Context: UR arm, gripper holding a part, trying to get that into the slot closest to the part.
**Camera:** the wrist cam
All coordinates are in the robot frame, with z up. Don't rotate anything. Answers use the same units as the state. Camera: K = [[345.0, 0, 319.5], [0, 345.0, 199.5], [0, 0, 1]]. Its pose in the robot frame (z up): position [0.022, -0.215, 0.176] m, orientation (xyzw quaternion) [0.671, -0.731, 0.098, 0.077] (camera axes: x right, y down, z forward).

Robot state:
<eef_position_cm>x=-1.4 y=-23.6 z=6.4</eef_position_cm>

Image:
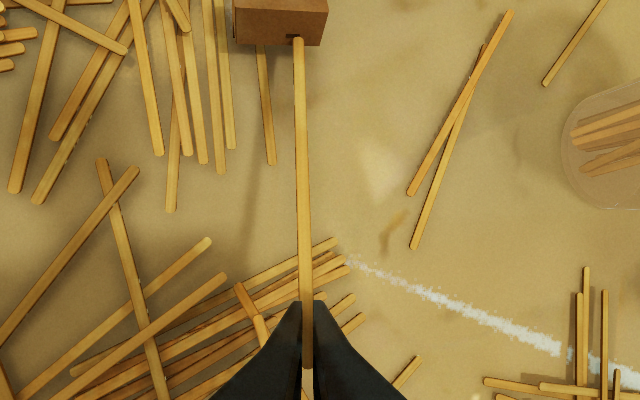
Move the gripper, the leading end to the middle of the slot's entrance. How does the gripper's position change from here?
x=0.1 y=0.2 z=0.0
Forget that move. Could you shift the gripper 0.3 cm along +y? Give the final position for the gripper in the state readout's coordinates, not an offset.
x=-1.4 y=-23.3 z=6.4
